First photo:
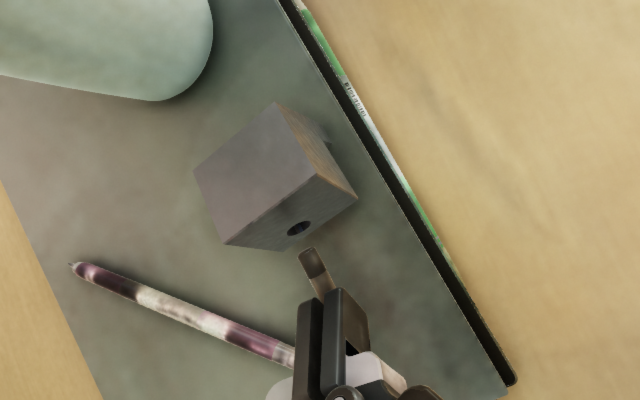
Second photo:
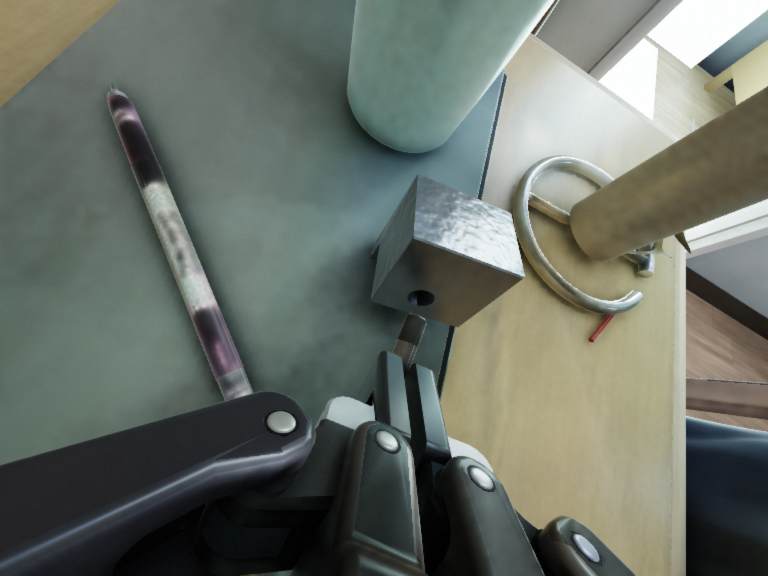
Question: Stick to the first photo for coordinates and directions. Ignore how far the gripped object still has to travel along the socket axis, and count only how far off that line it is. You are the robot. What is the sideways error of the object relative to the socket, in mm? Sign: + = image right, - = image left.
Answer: -1.8 mm
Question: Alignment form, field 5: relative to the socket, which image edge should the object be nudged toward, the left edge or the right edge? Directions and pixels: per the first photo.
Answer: Right edge
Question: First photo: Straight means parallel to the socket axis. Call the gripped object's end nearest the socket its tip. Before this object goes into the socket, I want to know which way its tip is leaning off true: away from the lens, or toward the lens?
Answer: Toward the lens
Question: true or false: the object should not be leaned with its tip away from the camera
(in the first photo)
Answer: false
